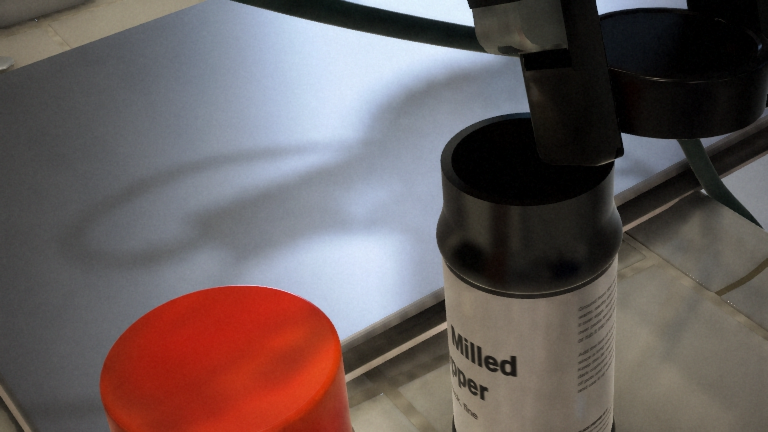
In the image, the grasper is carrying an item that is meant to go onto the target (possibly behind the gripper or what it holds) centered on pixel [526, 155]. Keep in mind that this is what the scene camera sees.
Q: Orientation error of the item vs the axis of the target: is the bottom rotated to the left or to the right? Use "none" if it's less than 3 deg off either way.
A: none

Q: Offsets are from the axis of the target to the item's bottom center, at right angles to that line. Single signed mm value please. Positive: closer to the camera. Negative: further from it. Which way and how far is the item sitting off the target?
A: -10.8

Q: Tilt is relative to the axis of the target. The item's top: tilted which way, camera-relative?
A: Away from the camera.

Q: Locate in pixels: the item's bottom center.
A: (663, 97)

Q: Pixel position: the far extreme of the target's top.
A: (531, 111)

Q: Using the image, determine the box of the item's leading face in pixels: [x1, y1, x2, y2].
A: [564, 59, 765, 140]

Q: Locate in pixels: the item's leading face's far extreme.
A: (659, 59)

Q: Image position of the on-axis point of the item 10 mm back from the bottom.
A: (667, 56)

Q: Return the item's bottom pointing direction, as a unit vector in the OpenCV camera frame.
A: [0.02, 0.87, 0.50]

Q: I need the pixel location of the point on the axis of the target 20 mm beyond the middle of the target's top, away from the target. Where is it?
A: (525, 79)

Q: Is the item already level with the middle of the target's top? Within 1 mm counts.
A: no

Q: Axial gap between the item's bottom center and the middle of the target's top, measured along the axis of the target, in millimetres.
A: 9.6 mm

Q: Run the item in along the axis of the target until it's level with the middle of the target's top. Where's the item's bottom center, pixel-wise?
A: (661, 133)

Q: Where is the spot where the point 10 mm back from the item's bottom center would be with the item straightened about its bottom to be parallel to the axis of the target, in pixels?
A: (665, 58)

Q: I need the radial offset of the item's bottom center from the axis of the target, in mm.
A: 32.5 mm
